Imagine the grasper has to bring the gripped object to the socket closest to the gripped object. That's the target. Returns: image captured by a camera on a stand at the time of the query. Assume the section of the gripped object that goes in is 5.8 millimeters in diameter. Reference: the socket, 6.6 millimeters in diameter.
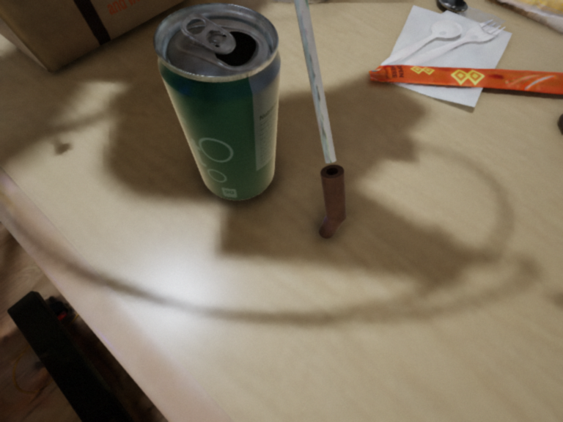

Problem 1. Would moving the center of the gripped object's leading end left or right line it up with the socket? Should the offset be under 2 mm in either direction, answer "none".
none
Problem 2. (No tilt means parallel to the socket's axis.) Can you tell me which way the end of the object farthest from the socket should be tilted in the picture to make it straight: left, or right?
Right
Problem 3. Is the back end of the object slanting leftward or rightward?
It slants leftward.
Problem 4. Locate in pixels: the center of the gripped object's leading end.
(330, 161)
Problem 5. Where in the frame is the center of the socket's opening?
(332, 171)
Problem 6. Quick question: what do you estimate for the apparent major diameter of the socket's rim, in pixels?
12 px
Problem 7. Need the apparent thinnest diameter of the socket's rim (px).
7 px
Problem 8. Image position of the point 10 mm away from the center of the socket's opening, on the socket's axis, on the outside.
(330, 155)
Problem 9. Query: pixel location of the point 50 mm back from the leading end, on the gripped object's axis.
(311, 57)
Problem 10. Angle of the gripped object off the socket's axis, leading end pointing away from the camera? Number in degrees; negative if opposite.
-19
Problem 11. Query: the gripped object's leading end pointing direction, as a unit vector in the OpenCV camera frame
[0.25, 0.89, 0.38]
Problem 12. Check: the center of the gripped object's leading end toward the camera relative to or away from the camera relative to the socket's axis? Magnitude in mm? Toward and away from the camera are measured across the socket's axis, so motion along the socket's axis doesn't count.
away, 0.1 mm
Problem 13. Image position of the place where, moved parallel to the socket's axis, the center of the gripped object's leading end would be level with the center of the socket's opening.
(331, 171)
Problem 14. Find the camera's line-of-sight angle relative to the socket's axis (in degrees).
54 deg
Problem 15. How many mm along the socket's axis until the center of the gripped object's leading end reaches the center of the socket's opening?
6.4 mm
